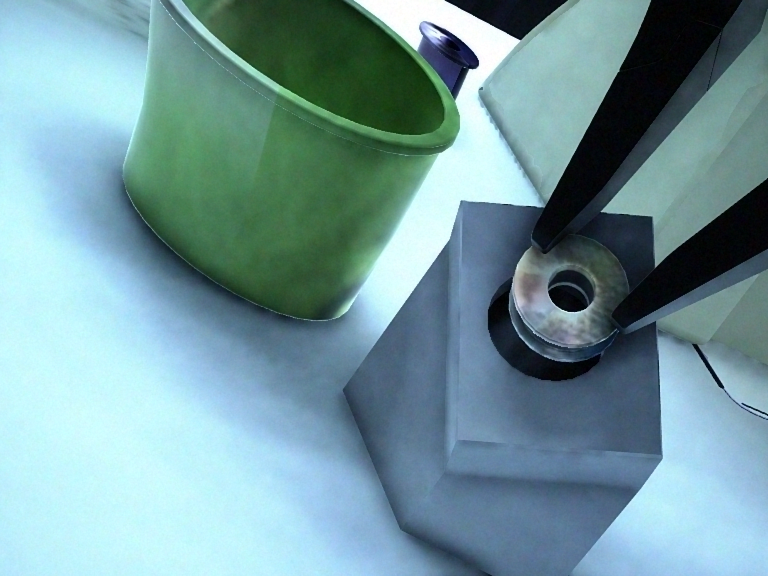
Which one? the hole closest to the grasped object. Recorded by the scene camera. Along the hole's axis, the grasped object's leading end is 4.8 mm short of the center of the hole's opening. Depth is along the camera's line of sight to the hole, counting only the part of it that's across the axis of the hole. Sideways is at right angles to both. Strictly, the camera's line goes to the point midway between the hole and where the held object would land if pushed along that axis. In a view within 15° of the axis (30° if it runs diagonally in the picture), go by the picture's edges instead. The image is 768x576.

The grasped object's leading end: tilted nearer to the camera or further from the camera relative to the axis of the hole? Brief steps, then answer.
If it were straight, the grasped object would be seen about 28° from end-on
It's seen about 21° from end-on
Its tail end leans 28 - 21 = 7° nearer to the camera, so its leading end points further from the camera
Final answer: further
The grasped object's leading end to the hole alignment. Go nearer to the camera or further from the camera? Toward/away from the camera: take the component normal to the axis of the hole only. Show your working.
Leading end at x=564, y=307, hole at x=548, y=324
Gap along the axis ≈ 4.8 mm
Pushed straight in, it lands at x=560, y=317
Its miss has a component of 10.6 px further from the camera
Scale that way ≈ 4.48 px/mm
Offset = 10.6 / 4.48 = 2.4 mm
Final answer: nearer
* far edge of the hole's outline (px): x=571, y=274
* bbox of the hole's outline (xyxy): [487, 269, 609, 380]
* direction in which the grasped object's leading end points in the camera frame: [-0.09, 0.31, 0.95]
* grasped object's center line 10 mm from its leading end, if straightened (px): x=575, y=284
